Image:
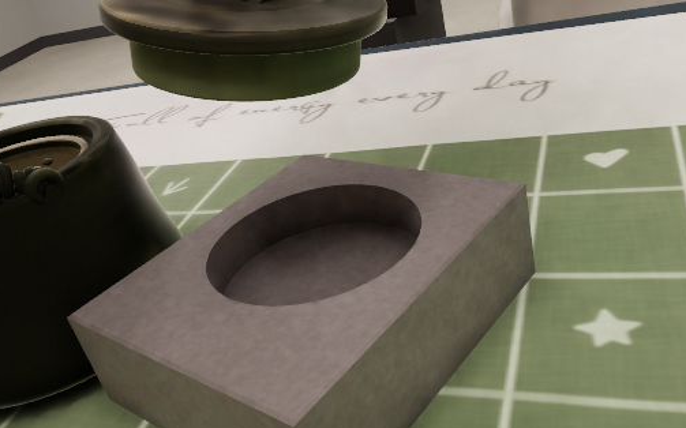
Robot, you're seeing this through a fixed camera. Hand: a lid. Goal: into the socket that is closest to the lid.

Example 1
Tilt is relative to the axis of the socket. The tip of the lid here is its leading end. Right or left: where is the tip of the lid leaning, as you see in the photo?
left
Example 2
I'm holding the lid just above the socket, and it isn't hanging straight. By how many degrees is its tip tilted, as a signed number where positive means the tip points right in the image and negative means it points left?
-14°
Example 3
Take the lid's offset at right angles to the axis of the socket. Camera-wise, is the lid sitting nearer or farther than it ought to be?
nearer
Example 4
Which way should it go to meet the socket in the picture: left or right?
Right
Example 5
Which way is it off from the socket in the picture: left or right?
Left
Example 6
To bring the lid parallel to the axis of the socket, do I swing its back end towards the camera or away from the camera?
away
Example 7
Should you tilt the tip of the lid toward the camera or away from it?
toward
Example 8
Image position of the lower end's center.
(248, 62)
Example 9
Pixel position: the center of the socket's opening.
(312, 237)
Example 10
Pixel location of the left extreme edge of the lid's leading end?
(132, 65)
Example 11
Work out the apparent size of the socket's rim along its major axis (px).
222
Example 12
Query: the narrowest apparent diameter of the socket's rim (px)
109
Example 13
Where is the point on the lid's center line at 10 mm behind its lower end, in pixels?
(246, 16)
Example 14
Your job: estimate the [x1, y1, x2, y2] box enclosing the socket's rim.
[206, 184, 421, 305]
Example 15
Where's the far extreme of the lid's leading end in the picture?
(242, 31)
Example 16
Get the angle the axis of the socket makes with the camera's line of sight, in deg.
61
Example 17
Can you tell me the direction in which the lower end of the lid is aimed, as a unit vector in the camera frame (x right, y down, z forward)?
[-0.03, 0.86, 0.51]
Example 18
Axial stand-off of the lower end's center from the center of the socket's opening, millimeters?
55 mm
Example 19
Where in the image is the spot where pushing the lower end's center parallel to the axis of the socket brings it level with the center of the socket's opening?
(309, 265)
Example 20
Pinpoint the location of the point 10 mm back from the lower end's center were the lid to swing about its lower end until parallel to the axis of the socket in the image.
(235, 16)
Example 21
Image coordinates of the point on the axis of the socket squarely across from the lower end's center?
(256, 44)
